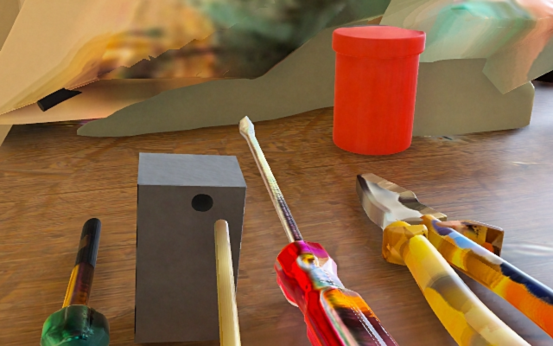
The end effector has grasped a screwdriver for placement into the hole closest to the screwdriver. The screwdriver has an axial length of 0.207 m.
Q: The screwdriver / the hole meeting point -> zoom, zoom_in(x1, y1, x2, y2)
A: zoom_in(130, 160, 260, 290)
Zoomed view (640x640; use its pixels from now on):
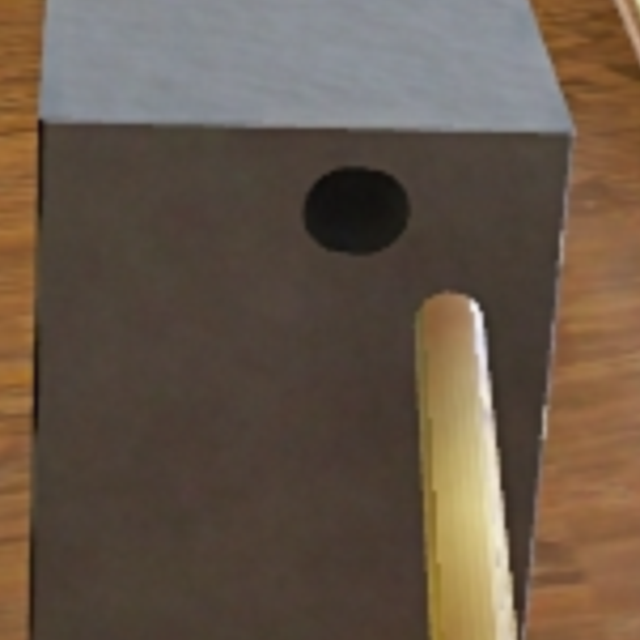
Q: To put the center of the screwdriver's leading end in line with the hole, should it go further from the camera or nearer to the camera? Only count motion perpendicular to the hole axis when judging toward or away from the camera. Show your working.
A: Leading end at (449, 321), hole at (356, 211)
Gap along the axis ≈ 22.8 mm
Pushed straight in, it lands at (416, 174)
Its miss has a component of 23.7 px nearer to the camera
Scale that way ≈ 12.33 px/mm
Offset = 23.7 / 12.33 = 1.9 mm
Final answer: further
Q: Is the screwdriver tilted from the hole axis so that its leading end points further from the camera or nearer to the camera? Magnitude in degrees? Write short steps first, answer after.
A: Leading end at (449, 321)
30 mm back along its center line: (439, 546)
If it were straight, that would be at (506, 572)
The difference has a component of 36.7 px nearer to the camera
At about 15.17 px/mm, that's 36.7 / 15.17 = 2.4 mm
Its rear end leans asin(2.4 / 30) = 5° that way, so its leading end points further from the camera
Final answer: 5 deg further
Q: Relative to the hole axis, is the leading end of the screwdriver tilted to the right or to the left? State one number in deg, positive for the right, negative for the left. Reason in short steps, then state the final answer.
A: Leading end at (449, 321)
30 mm back along its center line: (439, 546)
If it were straight, that would be at (506, 572)
The difference has a component of 60.2 px to the left
At about 17.98 px/mm, that's 60.2 / 17.98 = 3.3 mm
Its rear end leans asin(3.3 / 30) = 6° that way, so its leading end points to the right
Final answer: 6
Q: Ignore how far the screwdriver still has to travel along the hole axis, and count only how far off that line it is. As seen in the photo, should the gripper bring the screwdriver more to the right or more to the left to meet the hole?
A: It should bring it more to the left.
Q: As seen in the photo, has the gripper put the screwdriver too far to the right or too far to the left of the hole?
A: It has put it too far to the right.
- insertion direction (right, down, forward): [-0.19, -0.38, 0.90]
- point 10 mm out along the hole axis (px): (367, 273)
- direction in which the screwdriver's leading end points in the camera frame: [-0.07, -0.33, 0.94]
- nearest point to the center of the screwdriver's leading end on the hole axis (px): (382, 361)
